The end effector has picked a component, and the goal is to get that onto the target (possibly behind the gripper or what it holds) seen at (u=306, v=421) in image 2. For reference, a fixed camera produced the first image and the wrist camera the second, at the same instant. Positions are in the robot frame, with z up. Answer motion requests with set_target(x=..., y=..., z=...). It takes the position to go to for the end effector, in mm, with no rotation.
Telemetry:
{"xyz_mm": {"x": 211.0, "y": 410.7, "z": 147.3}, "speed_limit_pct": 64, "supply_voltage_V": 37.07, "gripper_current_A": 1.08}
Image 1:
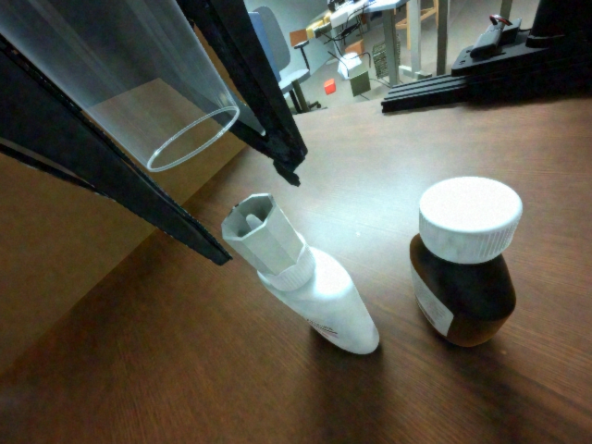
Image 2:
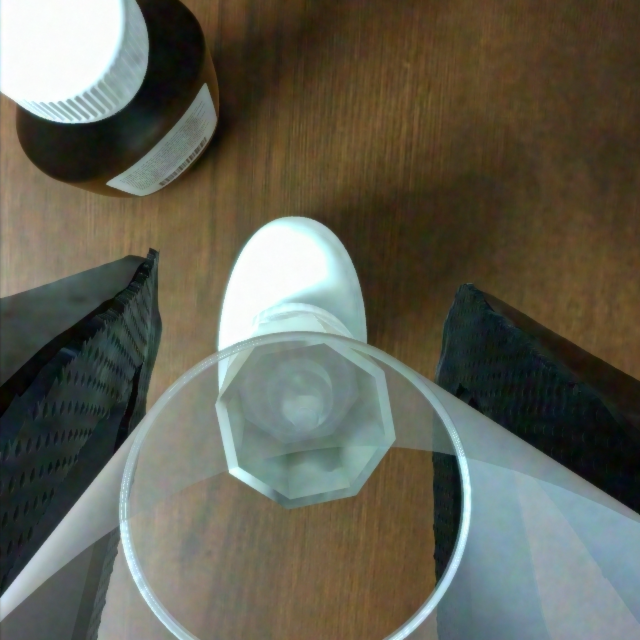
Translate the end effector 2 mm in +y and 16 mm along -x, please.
set_target(x=195.0, y=412.7, z=147.3)
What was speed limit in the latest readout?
64%
